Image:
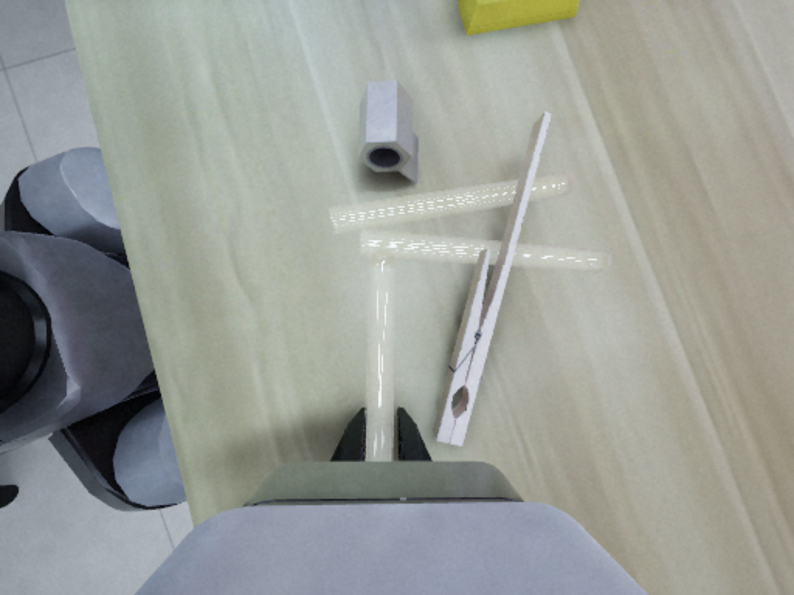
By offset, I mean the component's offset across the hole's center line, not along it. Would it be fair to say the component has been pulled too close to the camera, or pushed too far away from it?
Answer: pushed
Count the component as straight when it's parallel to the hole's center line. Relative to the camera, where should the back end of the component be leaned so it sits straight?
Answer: Toward the camera
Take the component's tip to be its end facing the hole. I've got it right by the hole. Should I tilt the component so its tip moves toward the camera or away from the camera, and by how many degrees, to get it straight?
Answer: Tip away from the camera, 4°
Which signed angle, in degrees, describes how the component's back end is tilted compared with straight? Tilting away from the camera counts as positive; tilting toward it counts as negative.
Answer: +4°
